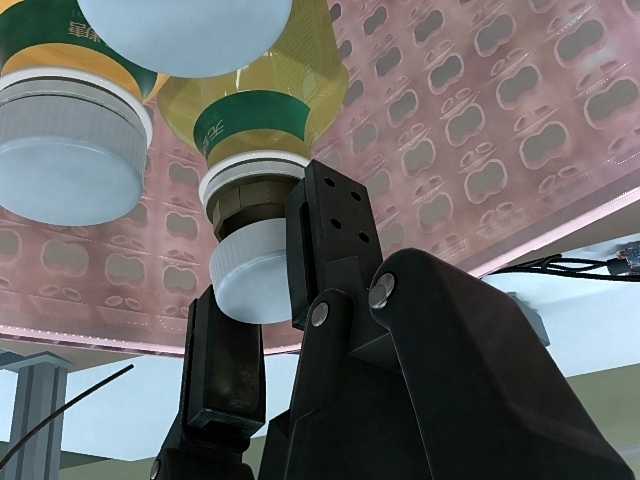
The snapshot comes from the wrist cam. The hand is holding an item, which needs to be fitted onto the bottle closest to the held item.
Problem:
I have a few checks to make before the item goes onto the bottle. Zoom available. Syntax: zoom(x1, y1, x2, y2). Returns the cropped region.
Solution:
zoom(200, 150, 370, 320)
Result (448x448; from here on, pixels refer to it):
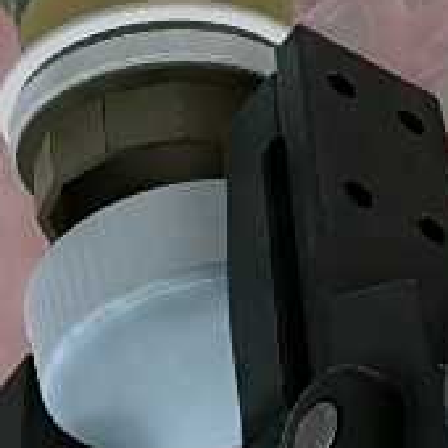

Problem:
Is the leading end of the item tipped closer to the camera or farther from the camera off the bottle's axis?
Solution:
farther

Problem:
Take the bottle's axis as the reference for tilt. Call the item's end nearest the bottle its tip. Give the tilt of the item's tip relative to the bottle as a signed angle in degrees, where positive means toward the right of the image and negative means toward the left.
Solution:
-6°

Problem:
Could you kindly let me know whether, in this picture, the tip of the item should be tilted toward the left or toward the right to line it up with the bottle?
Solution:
The tip should be tilted toward the right.

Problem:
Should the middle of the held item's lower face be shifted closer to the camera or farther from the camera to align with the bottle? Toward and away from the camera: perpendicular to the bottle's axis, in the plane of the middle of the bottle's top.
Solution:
closer

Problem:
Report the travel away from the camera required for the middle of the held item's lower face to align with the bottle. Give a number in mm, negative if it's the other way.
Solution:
-2.1

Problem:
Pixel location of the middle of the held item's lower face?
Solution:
(186,286)

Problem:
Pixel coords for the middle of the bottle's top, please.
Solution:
(175,215)

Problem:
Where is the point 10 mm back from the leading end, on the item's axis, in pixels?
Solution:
(202,354)

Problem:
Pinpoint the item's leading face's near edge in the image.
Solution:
(173,182)

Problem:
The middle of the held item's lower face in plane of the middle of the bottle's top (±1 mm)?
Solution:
no

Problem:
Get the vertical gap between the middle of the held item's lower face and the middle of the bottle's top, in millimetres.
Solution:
8.8 mm

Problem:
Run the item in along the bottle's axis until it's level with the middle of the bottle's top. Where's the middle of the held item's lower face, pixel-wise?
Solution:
(180,223)

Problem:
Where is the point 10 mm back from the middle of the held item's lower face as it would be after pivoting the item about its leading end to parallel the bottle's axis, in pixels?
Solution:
(193,361)
